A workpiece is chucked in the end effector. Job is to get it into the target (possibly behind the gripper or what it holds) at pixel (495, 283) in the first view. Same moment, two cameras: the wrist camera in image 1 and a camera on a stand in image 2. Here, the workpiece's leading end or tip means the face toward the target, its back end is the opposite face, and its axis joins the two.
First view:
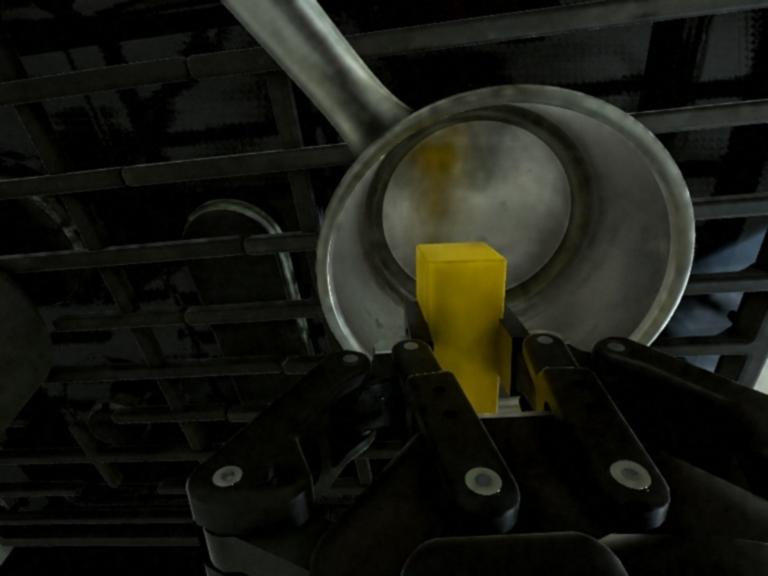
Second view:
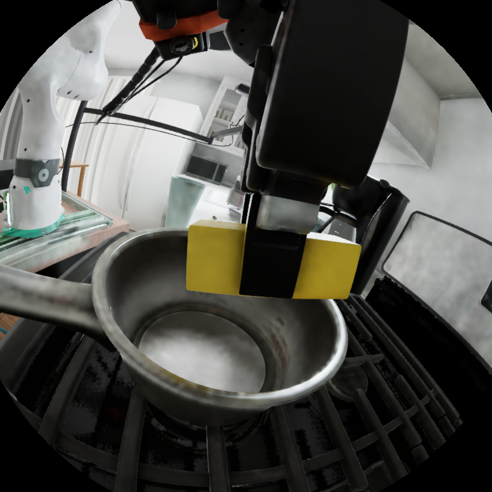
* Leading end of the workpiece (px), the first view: (448, 332)
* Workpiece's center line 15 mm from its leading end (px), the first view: (456, 348)
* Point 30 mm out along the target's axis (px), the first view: (508, 325)
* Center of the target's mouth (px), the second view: (231, 278)
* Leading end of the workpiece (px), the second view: (269, 286)
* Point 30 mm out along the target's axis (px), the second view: (248, 233)
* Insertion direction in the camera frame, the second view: [-0.35, 0.89, 0.31]
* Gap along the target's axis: 13 mm
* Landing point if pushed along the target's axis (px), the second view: (259, 306)
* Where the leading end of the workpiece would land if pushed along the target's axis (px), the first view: (446, 314)
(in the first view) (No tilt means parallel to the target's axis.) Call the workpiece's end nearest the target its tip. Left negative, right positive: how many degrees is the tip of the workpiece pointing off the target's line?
-10°
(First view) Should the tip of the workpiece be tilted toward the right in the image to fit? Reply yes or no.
yes
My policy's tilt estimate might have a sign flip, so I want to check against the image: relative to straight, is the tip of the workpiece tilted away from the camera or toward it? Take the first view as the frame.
The tip is tilted away from the camera.
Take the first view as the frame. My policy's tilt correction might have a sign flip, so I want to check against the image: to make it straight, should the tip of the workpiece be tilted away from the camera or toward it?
The tip should be tilted toward the camera.
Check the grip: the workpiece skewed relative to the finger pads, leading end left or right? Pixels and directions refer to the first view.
Left
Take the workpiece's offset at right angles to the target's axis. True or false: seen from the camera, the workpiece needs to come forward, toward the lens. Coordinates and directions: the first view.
True
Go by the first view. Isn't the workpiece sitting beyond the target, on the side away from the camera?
Yes
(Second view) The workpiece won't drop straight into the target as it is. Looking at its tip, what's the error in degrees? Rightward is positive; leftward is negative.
+14°
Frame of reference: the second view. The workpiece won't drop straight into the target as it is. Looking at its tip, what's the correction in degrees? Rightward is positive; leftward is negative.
-14°
